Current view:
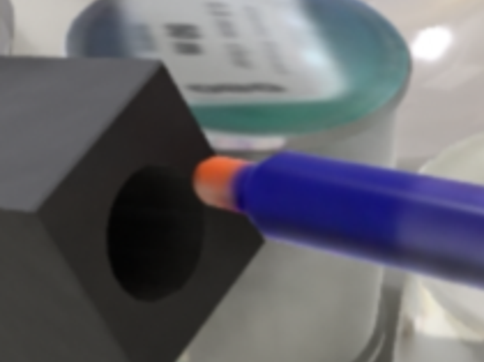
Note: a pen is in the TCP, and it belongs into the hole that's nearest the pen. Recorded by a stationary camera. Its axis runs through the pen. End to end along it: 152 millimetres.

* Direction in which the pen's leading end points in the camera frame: [-0.73, -0.07, 0.68]
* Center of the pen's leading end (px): [204, 178]
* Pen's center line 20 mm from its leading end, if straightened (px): [339, 189]
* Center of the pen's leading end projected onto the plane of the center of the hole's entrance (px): [185, 176]
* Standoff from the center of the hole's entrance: 3.0 mm
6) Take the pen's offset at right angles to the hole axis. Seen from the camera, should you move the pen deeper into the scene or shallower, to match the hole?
Shallower
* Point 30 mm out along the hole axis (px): [363, 256]
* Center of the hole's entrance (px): [156, 232]
